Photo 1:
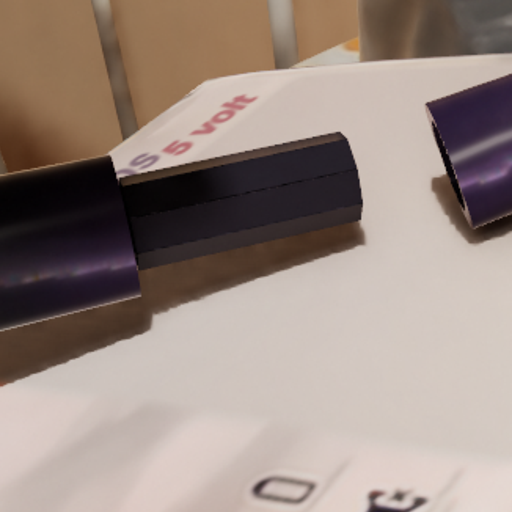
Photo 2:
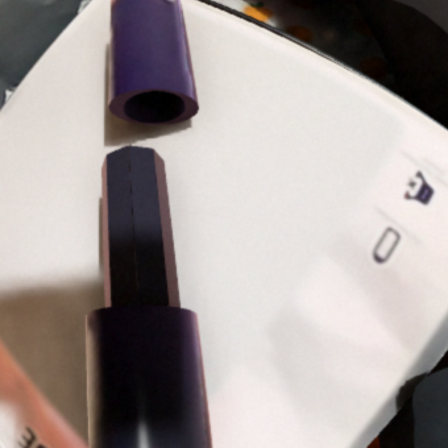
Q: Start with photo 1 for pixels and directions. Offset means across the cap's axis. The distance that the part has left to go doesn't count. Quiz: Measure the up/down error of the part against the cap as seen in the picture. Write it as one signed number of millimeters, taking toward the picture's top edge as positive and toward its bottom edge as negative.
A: +3.6 mm

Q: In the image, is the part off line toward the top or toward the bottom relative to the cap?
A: Toward the top

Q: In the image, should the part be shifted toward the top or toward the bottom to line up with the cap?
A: Toward the bottom

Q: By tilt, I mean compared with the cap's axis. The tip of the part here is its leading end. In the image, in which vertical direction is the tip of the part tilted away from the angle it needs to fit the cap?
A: Down

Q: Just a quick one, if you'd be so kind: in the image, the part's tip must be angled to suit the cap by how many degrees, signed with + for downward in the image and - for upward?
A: -8°

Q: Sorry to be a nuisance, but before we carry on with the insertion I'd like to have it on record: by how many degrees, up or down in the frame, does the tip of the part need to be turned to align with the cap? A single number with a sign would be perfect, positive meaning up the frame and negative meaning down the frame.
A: +8°

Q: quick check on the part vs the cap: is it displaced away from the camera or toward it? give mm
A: away from the camera, 4.2 mm

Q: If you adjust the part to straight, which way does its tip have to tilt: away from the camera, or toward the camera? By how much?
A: Toward the camera, 10 degrees

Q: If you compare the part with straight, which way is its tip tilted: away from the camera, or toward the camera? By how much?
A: Away from the camera, 10 degrees

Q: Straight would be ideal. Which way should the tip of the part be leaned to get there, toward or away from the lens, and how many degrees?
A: Toward the lens, 10°
